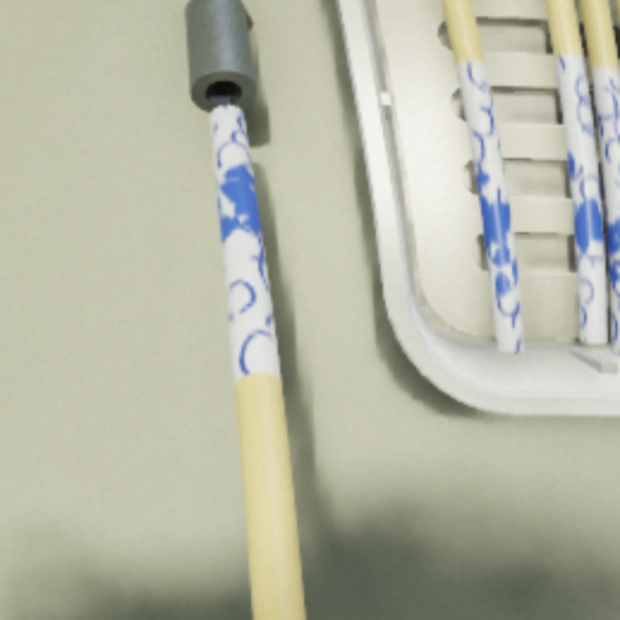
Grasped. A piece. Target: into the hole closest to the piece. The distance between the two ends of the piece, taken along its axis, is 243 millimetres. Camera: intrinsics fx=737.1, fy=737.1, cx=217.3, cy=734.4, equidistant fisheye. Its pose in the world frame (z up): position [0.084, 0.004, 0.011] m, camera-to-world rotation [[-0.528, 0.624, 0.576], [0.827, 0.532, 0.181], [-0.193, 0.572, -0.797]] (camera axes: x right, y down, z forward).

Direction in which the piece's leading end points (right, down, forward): [-0.06, -0.99, 0.15]
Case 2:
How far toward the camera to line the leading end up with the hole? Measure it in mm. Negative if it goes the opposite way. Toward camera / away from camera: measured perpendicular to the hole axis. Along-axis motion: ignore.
-0.4
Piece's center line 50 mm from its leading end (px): [245, 271]
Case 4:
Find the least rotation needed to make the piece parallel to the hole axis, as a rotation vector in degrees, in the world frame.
[-5, 7, -2]
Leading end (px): [226, 116]
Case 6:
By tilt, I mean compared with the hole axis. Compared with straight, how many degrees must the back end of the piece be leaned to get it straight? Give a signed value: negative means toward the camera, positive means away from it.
+9°
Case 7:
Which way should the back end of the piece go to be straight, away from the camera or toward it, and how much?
Away from the camera, 9 degrees.
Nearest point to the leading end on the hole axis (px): [226, 117]
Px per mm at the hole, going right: 4.8
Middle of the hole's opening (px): [223, 93]
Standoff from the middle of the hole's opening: 8.6 mm
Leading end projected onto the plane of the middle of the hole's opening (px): [224, 91]
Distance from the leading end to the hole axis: 0.4 mm
